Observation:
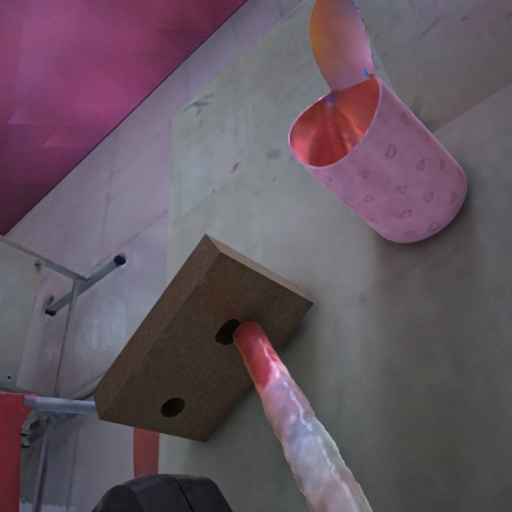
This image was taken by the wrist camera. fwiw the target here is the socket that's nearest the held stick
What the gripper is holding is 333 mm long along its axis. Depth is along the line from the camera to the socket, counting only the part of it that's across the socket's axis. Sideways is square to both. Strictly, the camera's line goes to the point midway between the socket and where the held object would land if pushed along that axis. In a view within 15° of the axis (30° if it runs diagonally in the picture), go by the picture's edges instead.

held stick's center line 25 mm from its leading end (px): x=257, y=352
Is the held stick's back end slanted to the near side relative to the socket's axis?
yes
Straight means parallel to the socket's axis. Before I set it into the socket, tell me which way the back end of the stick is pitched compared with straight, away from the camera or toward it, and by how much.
Toward the camera by 12°
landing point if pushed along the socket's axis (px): x=244, y=329
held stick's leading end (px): x=246, y=332
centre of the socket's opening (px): x=229, y=332
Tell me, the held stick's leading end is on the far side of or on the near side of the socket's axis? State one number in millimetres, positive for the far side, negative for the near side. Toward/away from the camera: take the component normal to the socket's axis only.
6
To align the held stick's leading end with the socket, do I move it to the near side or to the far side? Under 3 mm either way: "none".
near side
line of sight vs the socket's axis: 44°
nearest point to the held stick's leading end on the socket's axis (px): x=231, y=335
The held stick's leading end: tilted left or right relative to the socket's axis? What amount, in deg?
4° right
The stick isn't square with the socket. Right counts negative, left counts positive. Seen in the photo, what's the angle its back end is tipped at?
4°
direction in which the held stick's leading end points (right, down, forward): [-0.27, -0.35, 0.90]
